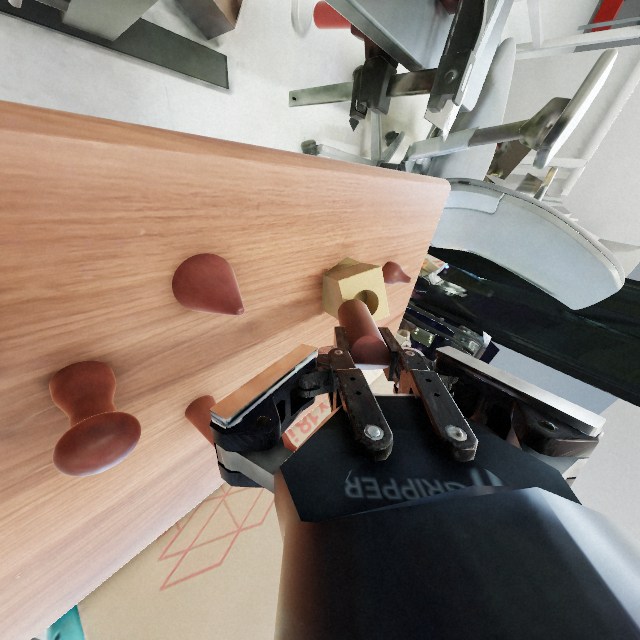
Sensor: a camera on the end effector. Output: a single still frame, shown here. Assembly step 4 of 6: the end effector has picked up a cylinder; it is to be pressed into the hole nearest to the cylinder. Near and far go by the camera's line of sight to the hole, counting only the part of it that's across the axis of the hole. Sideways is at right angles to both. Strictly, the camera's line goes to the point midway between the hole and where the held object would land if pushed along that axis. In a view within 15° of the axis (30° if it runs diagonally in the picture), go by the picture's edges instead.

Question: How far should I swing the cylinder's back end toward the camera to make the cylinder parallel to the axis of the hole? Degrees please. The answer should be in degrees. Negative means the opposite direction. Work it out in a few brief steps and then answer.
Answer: Leading end at (352, 313)
50 mm back along its center line: (362, 342)
If it were straight, that would be at (381, 333)
The difference has a component of 9.5 px toward the camera
At about 1.21 px/mm, that's 9.5 / 1.21 = 7.9 mm
Its back end leans asin(7.9 / 50) = 9° that way, so its leading end points away from the camera
Answer: -9
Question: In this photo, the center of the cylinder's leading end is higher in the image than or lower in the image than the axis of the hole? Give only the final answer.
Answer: lower
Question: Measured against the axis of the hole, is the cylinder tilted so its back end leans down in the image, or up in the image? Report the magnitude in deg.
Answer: 14° down
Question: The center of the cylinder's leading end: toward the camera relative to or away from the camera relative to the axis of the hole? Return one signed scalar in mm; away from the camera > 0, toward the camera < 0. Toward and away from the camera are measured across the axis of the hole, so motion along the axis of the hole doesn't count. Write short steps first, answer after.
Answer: Leading end at (352, 313), hole at (365, 304)
Gap along the axis ≈ 7.0 mm
Pushed straight in, it lands at (349, 311)
Its miss has a component of 9.6 px toward the camera
Scale that way ≈ 0.96 px/mm
Offset = 9.6 / 0.96 = 10.0 mm
Answer: -10.0
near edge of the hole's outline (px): (353, 297)
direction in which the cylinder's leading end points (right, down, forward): [0.00, -0.43, 0.90]
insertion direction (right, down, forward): [-0.27, -0.30, 0.91]
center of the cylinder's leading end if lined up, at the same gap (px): (368, 306)
